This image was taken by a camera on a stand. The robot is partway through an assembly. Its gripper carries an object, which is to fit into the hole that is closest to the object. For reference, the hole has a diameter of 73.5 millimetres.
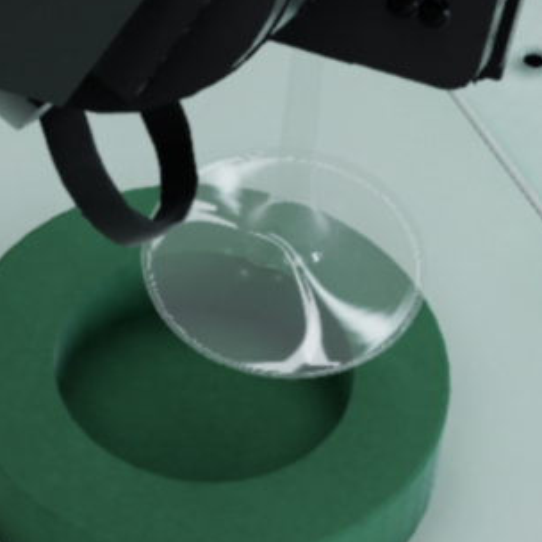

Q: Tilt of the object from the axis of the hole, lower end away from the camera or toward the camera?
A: away
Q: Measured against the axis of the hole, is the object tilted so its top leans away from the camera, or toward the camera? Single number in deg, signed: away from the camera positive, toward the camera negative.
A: -4
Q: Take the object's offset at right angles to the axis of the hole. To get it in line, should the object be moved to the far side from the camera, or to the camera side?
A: To the camera side, 2 mm.
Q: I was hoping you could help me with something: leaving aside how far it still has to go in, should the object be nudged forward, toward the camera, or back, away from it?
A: forward
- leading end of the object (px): x=284, y=264
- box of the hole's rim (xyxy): [54, 251, 354, 482]
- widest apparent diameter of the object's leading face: 286 px
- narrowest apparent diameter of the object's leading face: 224 px
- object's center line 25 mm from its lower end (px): x=292, y=198
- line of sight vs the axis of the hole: 40°
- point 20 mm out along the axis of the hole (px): x=209, y=310
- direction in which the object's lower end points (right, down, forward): [-0.07, 0.59, 0.80]
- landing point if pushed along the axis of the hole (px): x=273, y=364
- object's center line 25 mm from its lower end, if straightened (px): x=292, y=193
